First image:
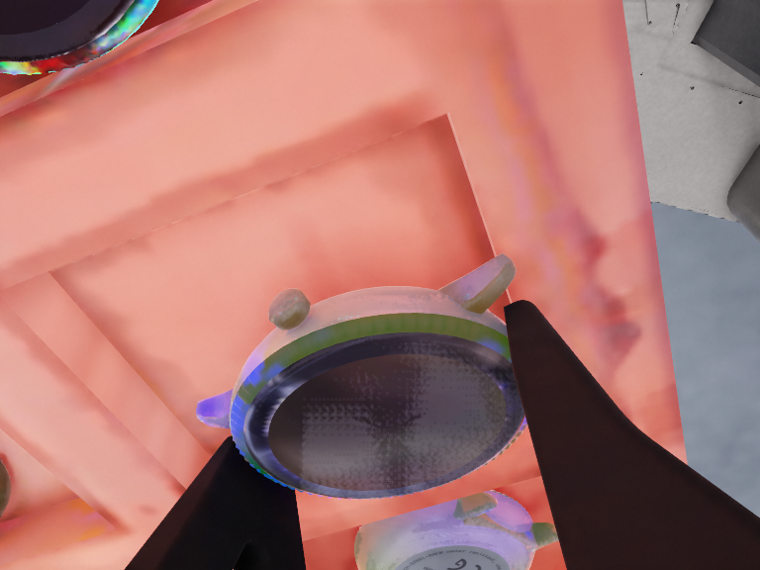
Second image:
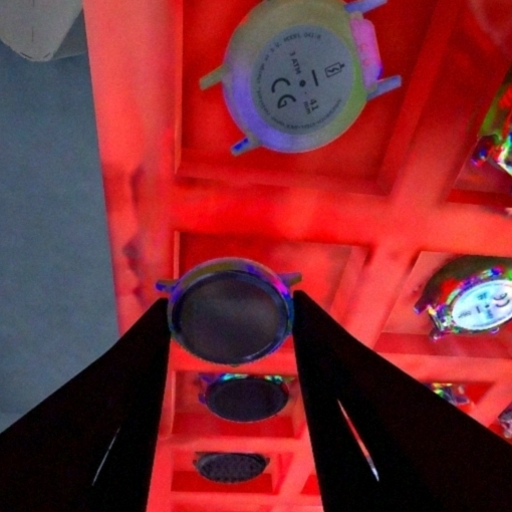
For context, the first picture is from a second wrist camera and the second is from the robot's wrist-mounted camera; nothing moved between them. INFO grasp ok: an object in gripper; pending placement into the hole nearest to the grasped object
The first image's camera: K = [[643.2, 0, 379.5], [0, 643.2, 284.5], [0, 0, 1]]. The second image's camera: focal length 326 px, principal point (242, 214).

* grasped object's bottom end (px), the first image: (379, 367)
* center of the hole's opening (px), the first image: (297, 351)
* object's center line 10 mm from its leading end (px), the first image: (388, 424)
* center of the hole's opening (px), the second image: (261, 298)
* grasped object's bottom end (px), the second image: (231, 300)
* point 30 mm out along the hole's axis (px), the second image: (268, 370)
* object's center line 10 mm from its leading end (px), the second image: (230, 319)
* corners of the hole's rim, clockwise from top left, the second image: (172, 229), (370, 246), (330, 350), (172, 341)
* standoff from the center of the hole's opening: 5.6 mm
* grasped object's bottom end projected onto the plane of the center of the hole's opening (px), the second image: (231, 289)
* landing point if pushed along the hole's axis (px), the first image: (377, 342)
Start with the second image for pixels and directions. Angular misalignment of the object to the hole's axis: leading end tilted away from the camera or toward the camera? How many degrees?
away, 8.1°
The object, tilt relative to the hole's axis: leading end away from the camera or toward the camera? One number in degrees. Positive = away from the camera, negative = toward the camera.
8.1
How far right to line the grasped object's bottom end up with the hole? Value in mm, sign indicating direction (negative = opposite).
11.5
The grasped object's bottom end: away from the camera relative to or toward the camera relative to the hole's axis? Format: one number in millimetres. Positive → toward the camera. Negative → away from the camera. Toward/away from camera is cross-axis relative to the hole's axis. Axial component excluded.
5.1
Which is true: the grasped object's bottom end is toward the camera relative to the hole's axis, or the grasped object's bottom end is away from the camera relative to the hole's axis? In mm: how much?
toward, 5.1 mm
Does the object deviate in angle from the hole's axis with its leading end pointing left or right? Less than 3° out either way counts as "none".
none
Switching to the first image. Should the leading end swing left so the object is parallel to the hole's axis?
no
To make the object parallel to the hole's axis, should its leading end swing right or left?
right
